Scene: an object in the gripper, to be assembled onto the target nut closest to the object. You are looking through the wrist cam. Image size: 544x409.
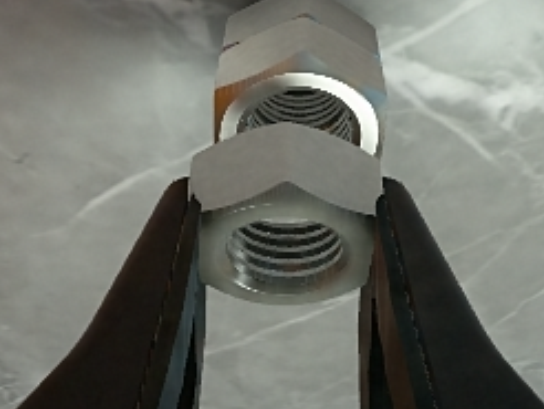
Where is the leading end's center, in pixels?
(285,184)
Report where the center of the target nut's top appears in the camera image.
(298,140)
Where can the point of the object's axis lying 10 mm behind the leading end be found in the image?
(284,246)
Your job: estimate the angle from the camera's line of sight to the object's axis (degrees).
50.2
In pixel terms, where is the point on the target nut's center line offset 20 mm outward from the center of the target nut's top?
(298,240)
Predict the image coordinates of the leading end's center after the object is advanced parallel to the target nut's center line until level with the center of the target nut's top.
(285,154)
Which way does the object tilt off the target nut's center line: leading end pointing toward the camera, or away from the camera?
Toward
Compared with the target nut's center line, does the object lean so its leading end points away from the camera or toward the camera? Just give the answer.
Toward
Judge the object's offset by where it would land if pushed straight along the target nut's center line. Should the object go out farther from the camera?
No
